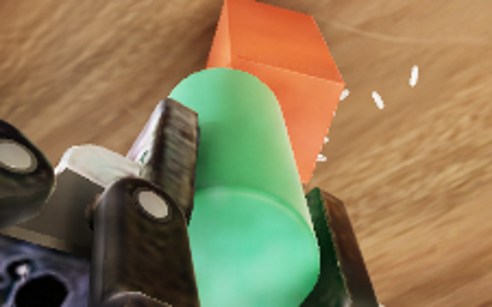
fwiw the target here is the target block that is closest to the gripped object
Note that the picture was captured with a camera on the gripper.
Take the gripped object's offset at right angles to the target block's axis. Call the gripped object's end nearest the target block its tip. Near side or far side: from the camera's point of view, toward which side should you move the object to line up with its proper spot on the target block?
Far side

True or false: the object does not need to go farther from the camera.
False

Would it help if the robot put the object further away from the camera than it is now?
Yes

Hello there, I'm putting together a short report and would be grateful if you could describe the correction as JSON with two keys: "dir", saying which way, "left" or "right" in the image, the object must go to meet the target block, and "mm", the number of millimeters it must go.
{"dir": "right", "mm": 11.8}

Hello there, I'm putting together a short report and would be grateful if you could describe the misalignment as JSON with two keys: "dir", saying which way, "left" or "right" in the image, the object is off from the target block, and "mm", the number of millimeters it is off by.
{"dir": "left", "mm": 11.8}

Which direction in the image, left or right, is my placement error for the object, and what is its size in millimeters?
Left, 11.8 mm
